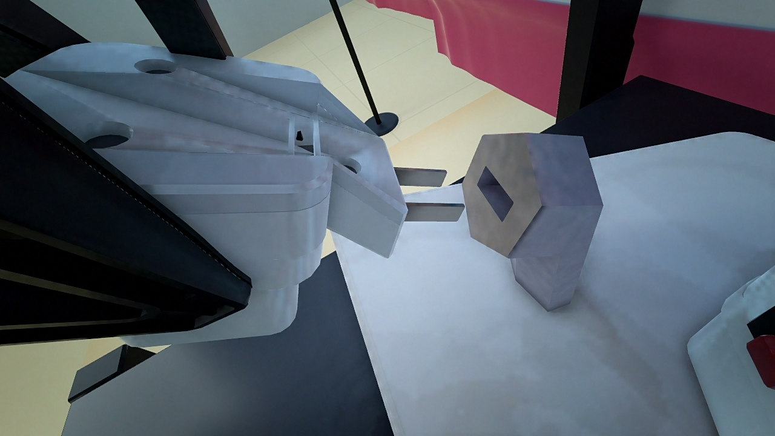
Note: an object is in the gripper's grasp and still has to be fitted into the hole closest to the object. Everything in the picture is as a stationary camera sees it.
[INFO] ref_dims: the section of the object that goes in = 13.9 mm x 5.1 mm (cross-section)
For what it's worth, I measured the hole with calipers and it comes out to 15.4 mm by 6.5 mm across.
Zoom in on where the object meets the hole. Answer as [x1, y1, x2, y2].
[280, 10, 640, 370]
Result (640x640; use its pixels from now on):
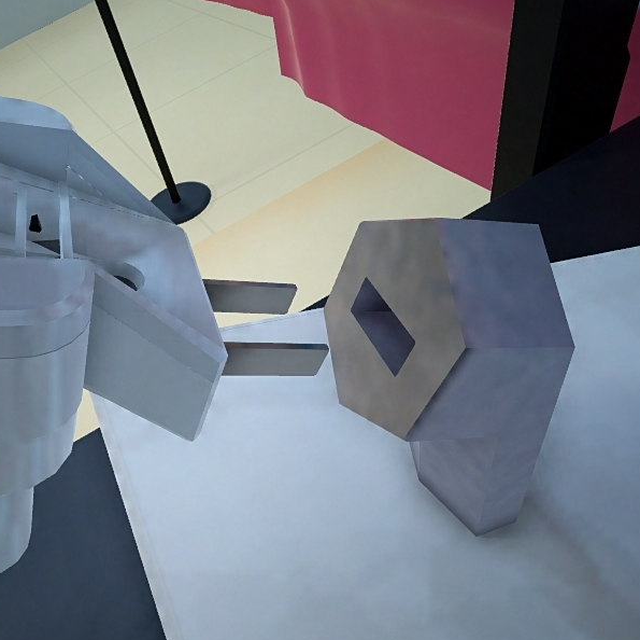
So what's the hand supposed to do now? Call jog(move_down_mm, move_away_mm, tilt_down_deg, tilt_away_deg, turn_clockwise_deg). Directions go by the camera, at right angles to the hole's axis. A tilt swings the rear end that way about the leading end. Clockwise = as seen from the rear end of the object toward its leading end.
jog(-0.5, -0.3, 1, 1, -3)
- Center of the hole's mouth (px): (380, 324)
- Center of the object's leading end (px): (305, 328)
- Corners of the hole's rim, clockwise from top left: (365, 276), (416, 342), (395, 378), (350, 310)
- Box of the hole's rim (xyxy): [350, 276, 416, 378]
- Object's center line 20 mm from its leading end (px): (167, 324)
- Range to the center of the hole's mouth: 8.3 cm
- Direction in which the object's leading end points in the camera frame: [0.96, 0.00, 0.29]
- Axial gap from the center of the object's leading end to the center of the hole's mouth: 11.8 mm
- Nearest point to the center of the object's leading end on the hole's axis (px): (306, 324)
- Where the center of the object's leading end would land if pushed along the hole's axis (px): (378, 328)
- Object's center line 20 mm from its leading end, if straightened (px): (166, 327)
